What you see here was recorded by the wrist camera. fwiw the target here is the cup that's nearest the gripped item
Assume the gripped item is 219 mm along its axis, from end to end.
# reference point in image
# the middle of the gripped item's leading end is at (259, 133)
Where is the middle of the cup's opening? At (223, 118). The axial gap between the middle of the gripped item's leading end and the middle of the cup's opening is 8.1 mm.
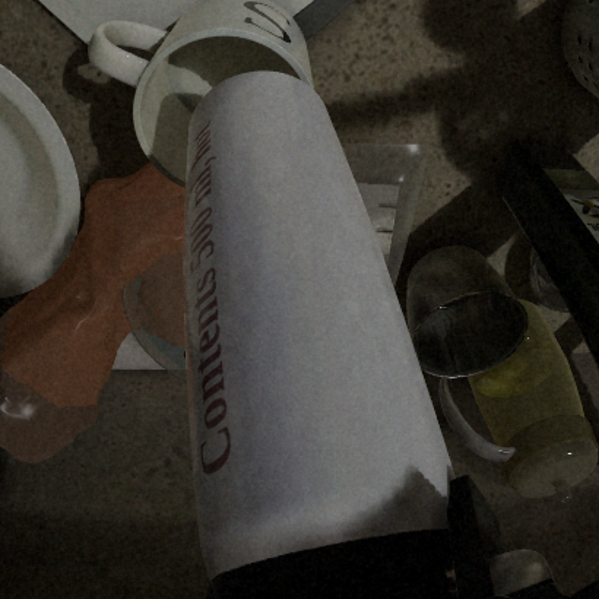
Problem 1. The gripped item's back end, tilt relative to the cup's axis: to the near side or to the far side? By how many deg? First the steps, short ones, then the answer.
Leading end at (259, 133)
50 mm back along its center line: (270, 198)
If it were straight, that would be at (257, 184)
The difference has a component of 13.6 px to the far side
At about 2.07 px/mm, that's 13.6 / 2.07 = 6.6 mm
Its back end leans asin(6.6 / 50) = 8° that way, so its leading end points to the near side
Answer: 8° to the far side

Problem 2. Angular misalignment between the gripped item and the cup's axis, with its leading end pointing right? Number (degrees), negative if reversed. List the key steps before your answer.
Leading end at (259, 133)
50 mm back along its center line: (270, 198)
If it were straight, that would be at (257, 184)
The difference has a component of 15.3 px right
At about 2.41 px/mm, that's 15.3 / 2.41 = 6.3 mm
Its back end leans asin(6.3 / 50) = 7° that way, so its leading end points left
Answer: -7

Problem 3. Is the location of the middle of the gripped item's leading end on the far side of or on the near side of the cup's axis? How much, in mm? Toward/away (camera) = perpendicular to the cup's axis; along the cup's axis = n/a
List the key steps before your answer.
Leading end at (259, 133), cup at (223, 118)
Gap along the axis ≈ 8.1 mm
Pushed straight in, it lands at (259, 126)
Its miss has a component of 4.1 px to the far side
Scale that way ≈ 1.81 px/mm
Offset = 4.1 / 1.81 = 2.3 mm
Answer: 2.3 mm to the far side

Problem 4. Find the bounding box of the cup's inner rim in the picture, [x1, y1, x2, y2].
[140, 36, 309, 191]

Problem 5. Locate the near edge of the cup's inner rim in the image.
(233, 36)

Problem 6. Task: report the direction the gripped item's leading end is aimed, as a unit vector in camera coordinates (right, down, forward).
[-0.19, -0.76, 0.62]

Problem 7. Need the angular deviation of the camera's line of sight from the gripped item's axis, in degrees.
34

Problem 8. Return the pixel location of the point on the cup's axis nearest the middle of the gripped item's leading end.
(222, 125)
